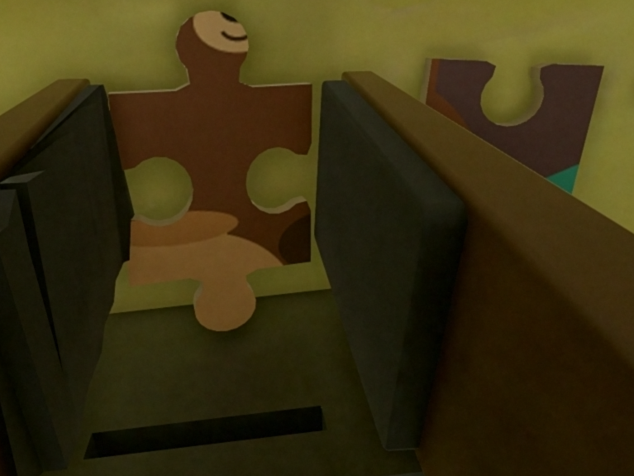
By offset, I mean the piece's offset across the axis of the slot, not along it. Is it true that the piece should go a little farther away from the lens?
No
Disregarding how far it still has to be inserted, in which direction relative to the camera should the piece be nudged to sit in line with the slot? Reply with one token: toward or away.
toward
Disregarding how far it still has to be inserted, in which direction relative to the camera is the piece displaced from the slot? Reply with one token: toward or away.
away
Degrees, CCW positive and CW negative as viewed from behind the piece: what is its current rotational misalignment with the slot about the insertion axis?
10°
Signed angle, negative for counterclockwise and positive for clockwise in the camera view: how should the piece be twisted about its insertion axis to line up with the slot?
10°
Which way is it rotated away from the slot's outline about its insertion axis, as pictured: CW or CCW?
CCW
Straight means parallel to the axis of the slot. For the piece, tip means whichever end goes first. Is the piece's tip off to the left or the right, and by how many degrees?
The left, 4°
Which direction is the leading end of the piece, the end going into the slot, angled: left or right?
left
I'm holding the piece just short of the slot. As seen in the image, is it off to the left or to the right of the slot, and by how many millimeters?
To the right, 5 mm
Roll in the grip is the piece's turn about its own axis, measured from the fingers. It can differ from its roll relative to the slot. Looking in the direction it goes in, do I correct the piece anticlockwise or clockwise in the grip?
clockwise
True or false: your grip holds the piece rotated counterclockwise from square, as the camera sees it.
True
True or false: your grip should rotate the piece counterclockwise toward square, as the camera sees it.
False
